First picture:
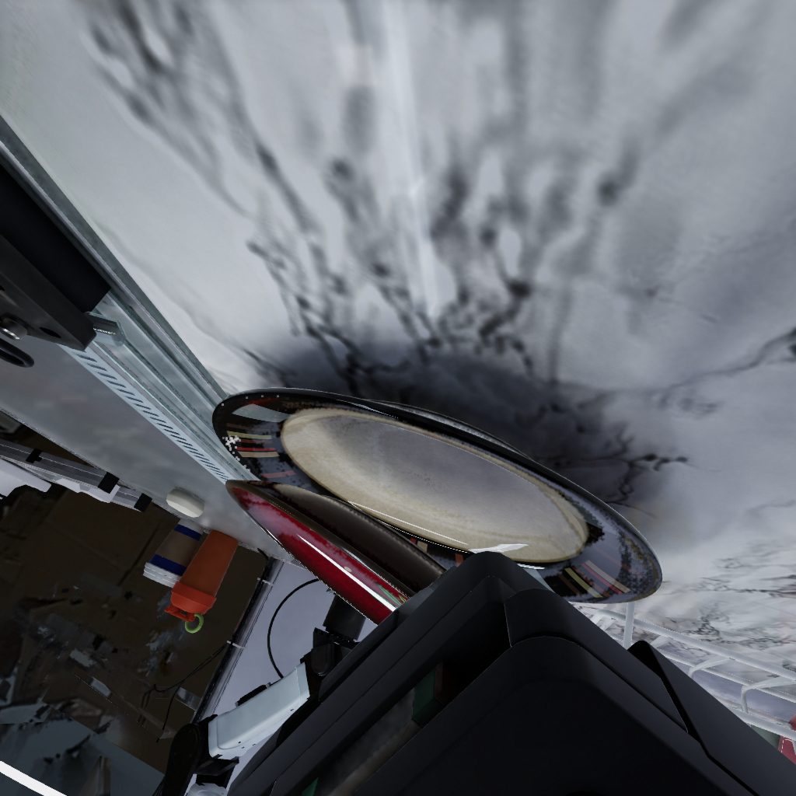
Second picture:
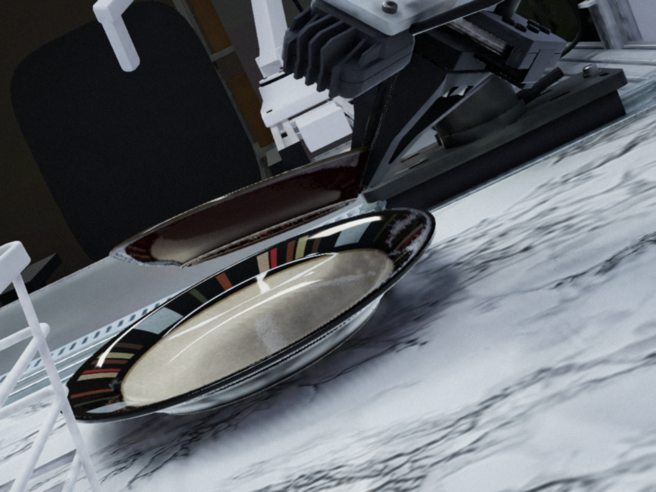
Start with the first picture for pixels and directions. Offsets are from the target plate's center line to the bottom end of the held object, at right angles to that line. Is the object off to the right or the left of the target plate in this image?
The right

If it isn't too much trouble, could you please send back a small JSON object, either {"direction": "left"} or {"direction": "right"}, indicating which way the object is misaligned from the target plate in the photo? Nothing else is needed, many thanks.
{"direction": "right"}

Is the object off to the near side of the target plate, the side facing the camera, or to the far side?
near

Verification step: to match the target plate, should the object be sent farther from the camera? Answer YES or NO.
YES

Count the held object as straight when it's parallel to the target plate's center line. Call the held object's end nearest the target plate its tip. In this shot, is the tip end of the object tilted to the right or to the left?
It's tilted to the right.

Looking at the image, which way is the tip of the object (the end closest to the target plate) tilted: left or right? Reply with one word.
right
